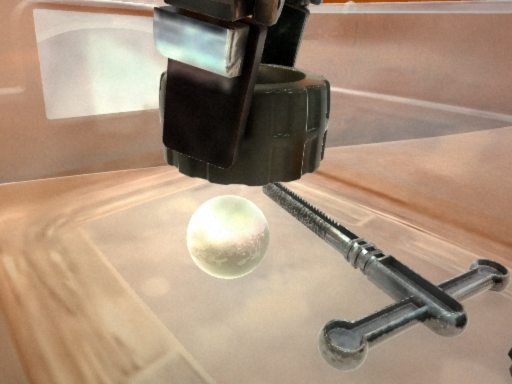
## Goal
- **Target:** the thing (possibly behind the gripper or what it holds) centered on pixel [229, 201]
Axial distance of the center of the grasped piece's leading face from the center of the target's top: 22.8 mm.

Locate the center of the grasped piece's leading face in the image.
[243, 152]
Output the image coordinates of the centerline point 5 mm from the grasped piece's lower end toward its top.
[244, 139]
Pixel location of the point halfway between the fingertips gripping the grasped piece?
[236, 126]
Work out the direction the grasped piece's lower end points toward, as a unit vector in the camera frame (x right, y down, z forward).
[-0.04, 0.88, 0.47]
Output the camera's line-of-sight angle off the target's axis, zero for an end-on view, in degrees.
59.8
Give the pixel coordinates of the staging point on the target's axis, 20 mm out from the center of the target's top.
[230, 157]
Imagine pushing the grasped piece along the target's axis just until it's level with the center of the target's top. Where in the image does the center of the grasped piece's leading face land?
[241, 202]
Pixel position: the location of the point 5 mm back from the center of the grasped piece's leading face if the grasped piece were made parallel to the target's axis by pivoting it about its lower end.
[244, 139]
